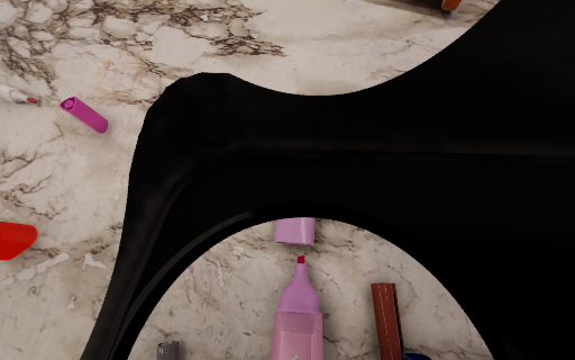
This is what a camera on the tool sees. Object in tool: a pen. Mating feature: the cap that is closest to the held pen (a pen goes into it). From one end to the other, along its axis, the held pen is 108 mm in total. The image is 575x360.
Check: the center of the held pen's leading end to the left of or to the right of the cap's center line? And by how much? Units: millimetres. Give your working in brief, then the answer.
Leading end at [301, 255], cap at [293, 243]
Gap along the axis ≈ 6.3 mm
Pushed straight in, it lands at [302, 244]
Its miss has a component of 8.3 px to the right
Scale that way ≈ 1.66 px/mm
Offset = 8.3 / 1.66 = 5.0 mm
Answer: 5.0 mm right
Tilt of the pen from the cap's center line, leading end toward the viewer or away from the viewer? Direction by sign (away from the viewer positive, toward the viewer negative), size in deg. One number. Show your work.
If it were straight, the pen would be seen about 90° from end-on
It's seen about 73° from end-on
Its rear end leans 90 - 73 = 17° toward the viewer, so its leading end points away from the viewer
Answer: 17
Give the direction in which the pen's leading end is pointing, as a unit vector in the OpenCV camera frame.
[0.08, -0.83, 0.55]
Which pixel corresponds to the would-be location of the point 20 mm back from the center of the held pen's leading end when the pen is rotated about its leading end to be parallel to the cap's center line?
[299, 291]
